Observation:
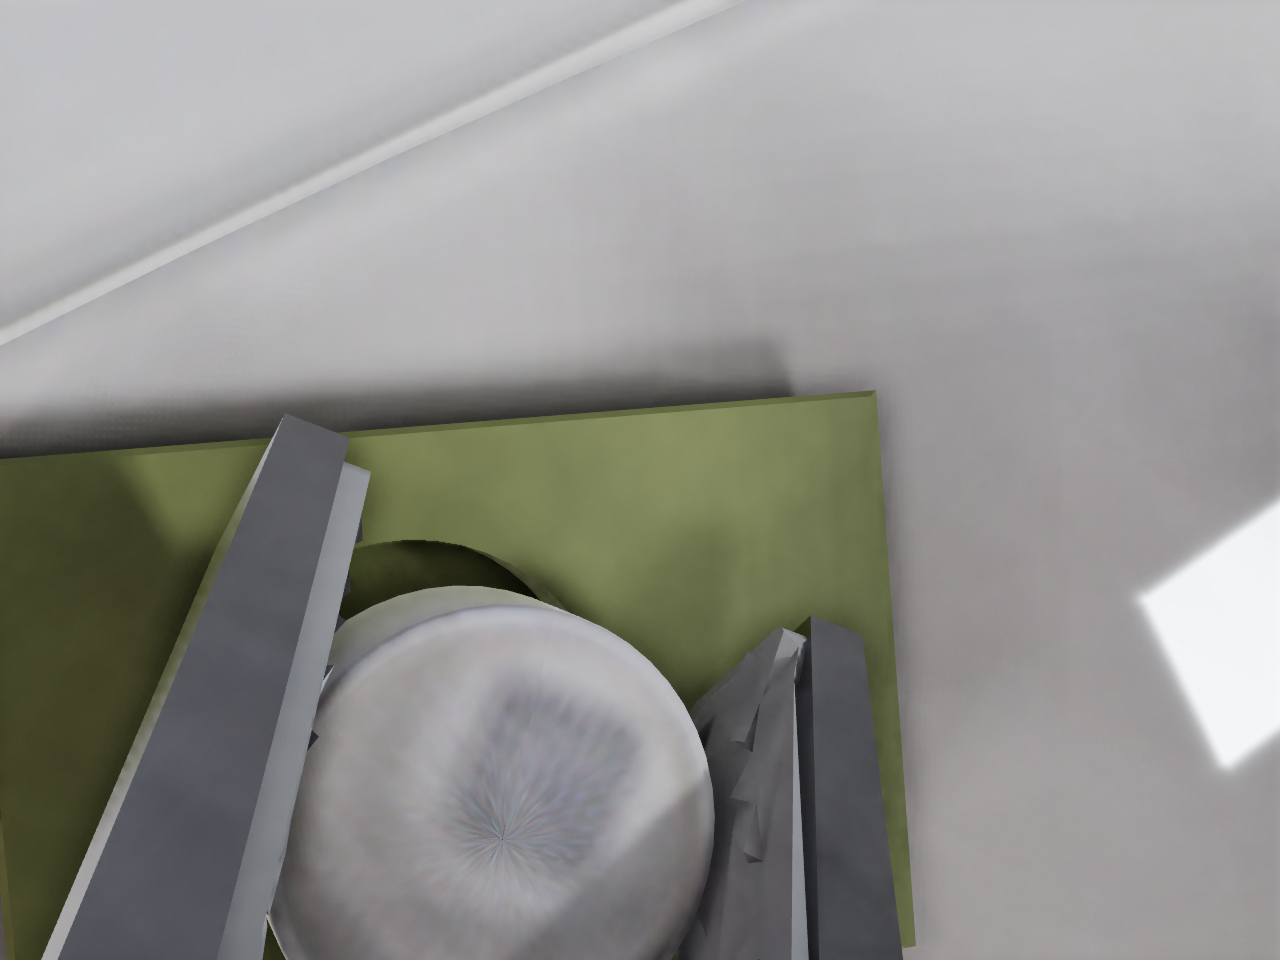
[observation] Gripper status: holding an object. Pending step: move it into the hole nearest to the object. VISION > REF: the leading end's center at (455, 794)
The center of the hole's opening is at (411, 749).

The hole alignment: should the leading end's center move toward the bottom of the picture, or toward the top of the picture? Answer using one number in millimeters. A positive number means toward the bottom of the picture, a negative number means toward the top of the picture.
-1.5
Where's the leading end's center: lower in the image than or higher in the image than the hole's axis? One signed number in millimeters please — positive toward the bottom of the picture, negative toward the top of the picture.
1.5
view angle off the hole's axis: 15°
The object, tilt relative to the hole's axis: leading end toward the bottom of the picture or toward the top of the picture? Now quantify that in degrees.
0°
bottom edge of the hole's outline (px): (411, 958)
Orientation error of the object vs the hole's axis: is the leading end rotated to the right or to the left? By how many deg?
1° left
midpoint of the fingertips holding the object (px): (540, 604)
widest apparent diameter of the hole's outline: 431 px
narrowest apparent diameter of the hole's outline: 405 px
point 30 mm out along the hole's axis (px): (496, 843)
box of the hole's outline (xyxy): [192, 539, 612, 958]
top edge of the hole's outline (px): (410, 539)
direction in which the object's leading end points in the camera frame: [-0.33, -0.01, 0.94]
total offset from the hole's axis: 2.1 mm
